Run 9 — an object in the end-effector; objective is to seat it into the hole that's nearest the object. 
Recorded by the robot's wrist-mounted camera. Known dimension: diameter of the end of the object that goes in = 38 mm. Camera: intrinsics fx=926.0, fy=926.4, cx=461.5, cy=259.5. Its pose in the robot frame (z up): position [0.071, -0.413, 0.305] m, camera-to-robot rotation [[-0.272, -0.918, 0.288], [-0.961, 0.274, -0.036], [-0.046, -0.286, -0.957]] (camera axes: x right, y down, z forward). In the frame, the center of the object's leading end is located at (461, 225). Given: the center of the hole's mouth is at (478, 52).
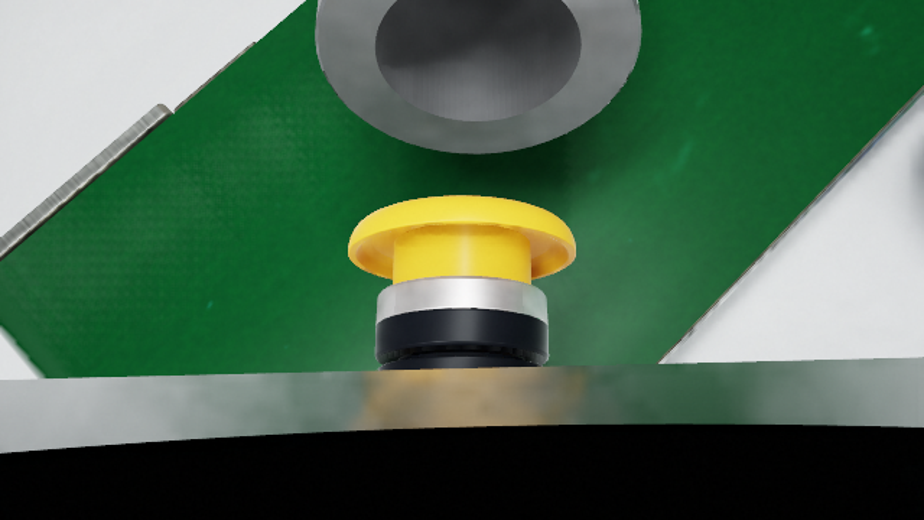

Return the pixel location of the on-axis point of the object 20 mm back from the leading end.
(462, 341)
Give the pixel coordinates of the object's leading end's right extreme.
(565, 225)
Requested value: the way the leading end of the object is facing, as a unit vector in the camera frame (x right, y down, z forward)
[0.00, -0.96, 0.30]
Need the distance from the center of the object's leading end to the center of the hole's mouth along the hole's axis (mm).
37.6 mm
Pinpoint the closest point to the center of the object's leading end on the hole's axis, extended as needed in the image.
(481, 215)
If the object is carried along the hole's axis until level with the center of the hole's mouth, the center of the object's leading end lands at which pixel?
(461, 64)
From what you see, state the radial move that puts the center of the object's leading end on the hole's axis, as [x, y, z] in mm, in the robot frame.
[-0.1, -3.5, 2.8]
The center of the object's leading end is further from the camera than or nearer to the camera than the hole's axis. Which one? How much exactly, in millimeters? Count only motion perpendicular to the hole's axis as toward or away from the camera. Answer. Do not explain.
Further, 3.1 mm
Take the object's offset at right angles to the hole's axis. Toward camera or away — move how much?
3.1 mm toward the camera.
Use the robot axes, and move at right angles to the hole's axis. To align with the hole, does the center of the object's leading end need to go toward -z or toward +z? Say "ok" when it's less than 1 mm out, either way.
+z
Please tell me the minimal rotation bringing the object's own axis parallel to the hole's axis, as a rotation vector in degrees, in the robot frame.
[4, 15, 1]
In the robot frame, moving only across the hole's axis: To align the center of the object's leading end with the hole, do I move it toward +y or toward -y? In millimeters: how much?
-y, 3.5 mm
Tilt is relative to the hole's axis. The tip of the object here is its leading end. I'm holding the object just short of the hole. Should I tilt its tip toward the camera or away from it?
Away from the camera.
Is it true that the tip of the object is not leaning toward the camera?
No
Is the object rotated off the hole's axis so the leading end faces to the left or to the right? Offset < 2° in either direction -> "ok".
ok
